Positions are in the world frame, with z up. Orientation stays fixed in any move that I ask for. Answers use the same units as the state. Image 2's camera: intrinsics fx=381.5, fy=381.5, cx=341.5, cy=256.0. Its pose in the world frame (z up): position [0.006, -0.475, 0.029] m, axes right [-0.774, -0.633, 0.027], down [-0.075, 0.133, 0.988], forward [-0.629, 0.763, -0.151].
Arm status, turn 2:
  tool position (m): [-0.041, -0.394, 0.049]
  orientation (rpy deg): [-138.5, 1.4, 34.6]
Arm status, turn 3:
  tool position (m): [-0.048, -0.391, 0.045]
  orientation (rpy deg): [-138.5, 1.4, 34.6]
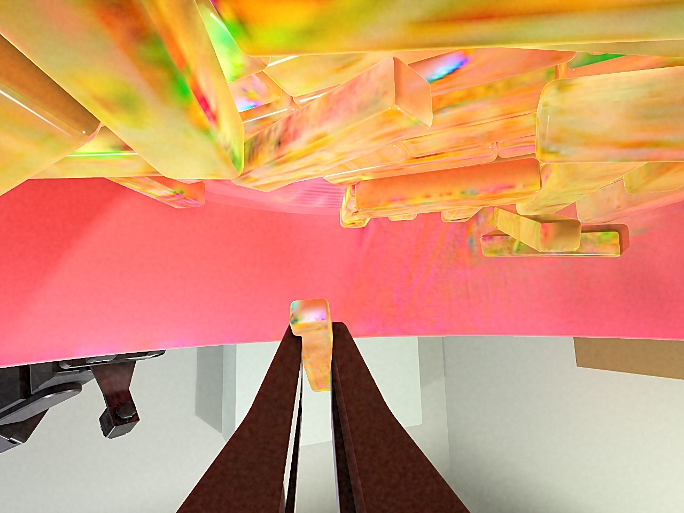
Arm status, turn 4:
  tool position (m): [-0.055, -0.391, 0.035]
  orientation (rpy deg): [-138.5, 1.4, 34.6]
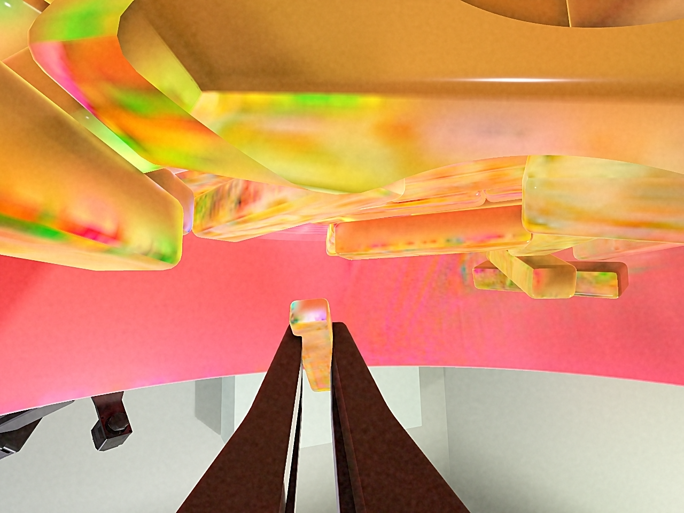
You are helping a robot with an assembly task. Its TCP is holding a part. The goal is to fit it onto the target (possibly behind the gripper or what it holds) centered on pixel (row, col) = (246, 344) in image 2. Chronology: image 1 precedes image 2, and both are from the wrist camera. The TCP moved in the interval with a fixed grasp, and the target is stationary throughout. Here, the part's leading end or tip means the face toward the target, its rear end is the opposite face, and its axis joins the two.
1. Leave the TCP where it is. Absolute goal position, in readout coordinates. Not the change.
[-0.055, -0.391, 0.035]
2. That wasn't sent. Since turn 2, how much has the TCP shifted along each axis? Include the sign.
[-0.014, 0.003, -0.014]
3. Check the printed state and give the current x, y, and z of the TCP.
[-0.055, -0.391, 0.035]
